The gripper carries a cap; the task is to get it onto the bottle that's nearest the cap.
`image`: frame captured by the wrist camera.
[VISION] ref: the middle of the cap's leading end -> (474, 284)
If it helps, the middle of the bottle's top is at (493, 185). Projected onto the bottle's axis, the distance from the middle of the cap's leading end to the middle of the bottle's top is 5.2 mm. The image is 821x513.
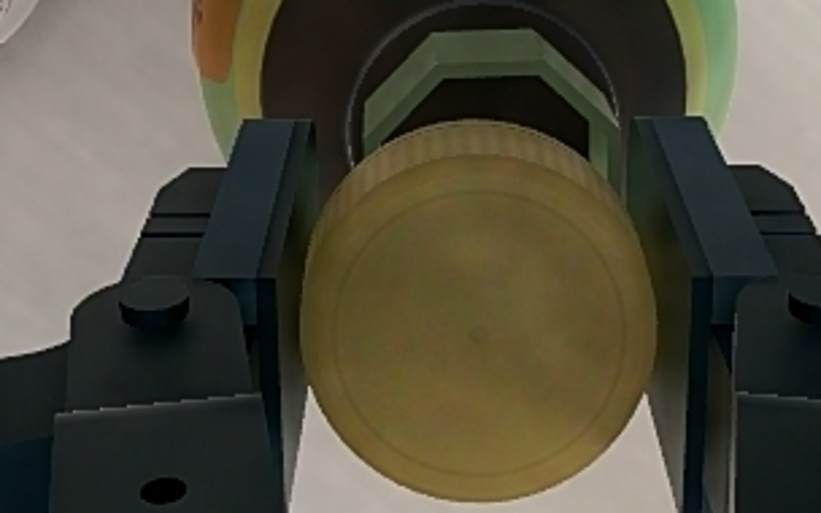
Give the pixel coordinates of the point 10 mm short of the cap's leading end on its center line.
(477, 313)
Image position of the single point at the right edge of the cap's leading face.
(641, 257)
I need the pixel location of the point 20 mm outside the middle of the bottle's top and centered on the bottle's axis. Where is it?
(508, 260)
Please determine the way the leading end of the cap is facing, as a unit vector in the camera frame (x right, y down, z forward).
[0.02, -0.10, 0.99]
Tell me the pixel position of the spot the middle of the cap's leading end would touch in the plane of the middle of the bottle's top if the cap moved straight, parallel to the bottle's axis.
(471, 264)
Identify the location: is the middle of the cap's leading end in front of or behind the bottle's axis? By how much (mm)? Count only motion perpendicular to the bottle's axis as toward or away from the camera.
8 mm behind
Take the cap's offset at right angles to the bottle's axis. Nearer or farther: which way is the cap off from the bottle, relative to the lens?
Farther
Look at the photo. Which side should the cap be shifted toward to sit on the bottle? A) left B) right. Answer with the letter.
B
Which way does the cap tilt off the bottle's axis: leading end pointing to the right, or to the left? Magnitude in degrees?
0 deg
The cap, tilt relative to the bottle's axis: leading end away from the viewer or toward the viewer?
Away
